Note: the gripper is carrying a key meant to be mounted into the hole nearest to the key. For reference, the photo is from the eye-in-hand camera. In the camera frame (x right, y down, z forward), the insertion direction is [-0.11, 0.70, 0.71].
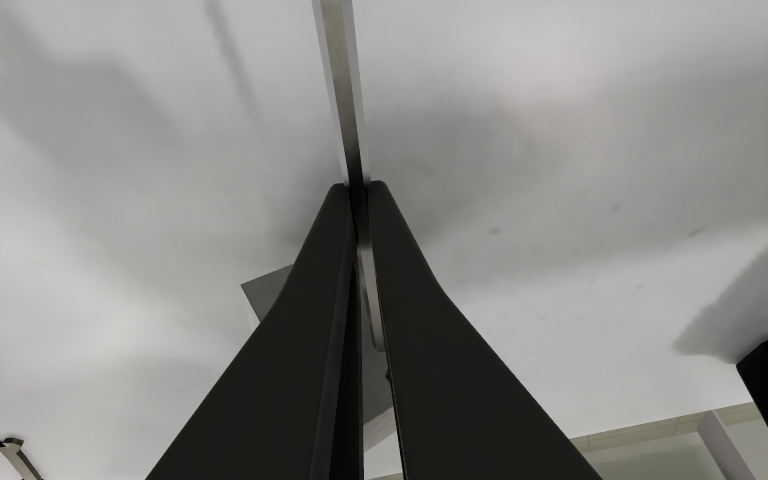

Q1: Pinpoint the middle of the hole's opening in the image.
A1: (398,371)
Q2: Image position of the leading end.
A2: (380,345)
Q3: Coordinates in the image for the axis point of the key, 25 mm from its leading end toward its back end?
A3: (375,309)
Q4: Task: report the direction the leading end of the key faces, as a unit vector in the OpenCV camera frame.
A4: [0.05, 0.61, 0.79]
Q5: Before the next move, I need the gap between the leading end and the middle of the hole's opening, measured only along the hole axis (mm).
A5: 13.2 mm
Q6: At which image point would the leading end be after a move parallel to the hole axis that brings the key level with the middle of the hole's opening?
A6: (376,364)
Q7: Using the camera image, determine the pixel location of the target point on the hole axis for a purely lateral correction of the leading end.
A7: (403,352)
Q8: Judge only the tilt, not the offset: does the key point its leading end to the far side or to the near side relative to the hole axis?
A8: far side
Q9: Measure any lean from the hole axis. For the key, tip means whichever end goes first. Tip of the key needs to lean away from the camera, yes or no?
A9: No
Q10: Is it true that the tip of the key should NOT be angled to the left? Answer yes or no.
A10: no
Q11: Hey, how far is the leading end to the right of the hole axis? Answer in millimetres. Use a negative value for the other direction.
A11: -7.9
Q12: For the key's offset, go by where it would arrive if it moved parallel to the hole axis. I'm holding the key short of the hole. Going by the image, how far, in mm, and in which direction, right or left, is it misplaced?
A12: 7.9 mm, left
